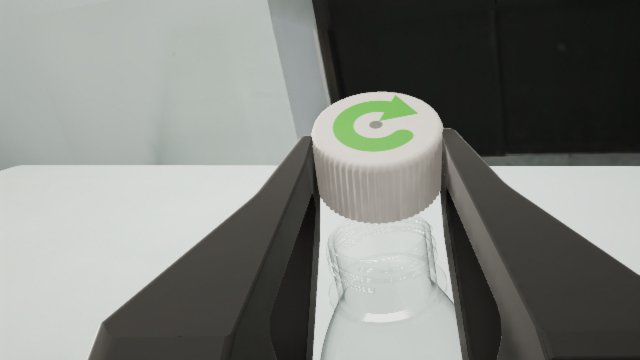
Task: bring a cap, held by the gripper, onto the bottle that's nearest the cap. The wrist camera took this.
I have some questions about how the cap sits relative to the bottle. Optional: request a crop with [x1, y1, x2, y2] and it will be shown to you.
[280, 80, 530, 330]
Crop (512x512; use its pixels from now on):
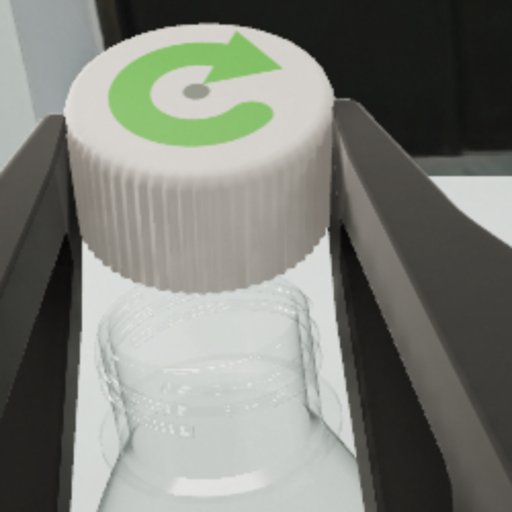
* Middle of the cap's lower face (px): (202, 203)
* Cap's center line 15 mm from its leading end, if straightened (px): (184, 89)
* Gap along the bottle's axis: 15.6 mm
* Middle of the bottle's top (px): (201, 314)

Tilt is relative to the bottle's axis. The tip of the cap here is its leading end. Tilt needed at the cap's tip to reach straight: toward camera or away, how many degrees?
Toward, 17°
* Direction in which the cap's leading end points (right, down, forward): [0.11, 0.75, 0.65]
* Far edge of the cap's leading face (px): (192, 126)
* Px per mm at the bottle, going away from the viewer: 3.8

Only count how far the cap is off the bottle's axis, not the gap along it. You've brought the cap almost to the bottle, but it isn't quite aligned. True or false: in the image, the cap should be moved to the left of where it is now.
True

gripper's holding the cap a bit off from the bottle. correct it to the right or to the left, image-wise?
to the left

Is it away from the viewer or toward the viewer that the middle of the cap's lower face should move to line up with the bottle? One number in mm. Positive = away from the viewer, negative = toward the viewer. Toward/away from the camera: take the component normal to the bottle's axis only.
0.4
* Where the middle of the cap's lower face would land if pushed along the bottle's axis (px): (220, 312)
